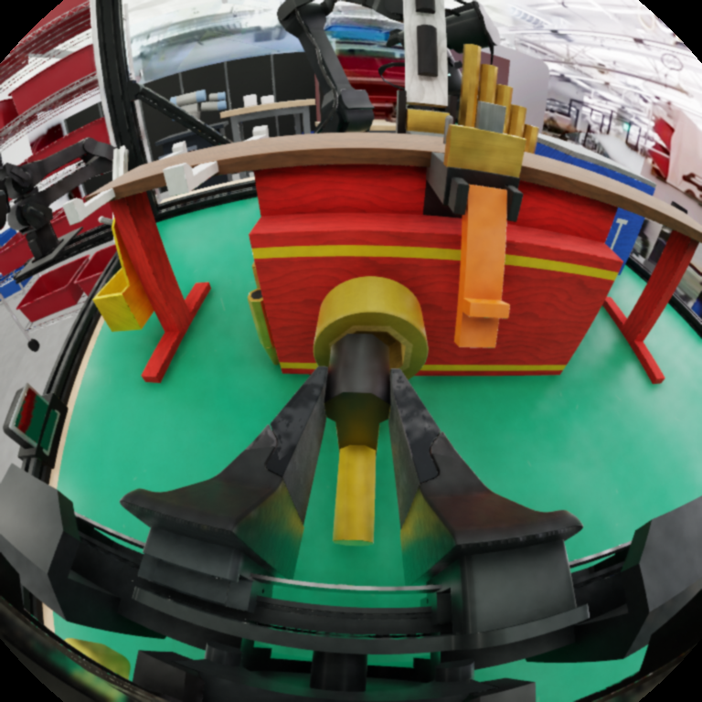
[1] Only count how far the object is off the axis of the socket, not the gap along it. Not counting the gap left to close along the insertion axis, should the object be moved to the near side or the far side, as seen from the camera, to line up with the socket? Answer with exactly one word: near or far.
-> far

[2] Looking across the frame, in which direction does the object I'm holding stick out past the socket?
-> To the left.

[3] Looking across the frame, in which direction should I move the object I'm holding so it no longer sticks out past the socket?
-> To the right.

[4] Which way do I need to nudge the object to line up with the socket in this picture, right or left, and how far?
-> Right, 4.2 mm
